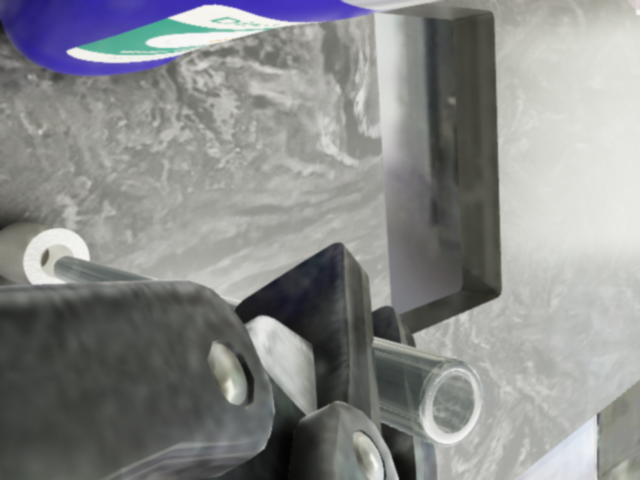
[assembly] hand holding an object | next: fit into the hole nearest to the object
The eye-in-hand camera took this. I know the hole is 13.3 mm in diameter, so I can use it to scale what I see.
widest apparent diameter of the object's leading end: 28 px
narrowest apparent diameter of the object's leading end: 26 px
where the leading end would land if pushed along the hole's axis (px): (62, 267)
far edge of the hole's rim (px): (73, 265)

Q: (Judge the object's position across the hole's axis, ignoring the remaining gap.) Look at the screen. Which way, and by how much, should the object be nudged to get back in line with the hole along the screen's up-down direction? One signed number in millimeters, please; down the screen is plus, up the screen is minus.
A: -2 mm
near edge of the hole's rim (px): (41, 256)
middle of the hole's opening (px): (57, 261)

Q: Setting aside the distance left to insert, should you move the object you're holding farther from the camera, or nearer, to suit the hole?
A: Nearer

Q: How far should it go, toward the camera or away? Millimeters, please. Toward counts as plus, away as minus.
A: +3 mm

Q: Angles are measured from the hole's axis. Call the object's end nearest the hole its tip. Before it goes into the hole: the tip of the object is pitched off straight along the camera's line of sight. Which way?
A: Away from the lens

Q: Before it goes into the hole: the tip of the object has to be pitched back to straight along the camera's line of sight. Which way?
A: Toward the lens
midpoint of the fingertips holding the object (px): (324, 320)
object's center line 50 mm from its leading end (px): (99, 280)
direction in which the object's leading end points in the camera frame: [-0.54, -0.04, 0.84]
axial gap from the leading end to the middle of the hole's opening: 5 mm
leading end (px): (67, 268)
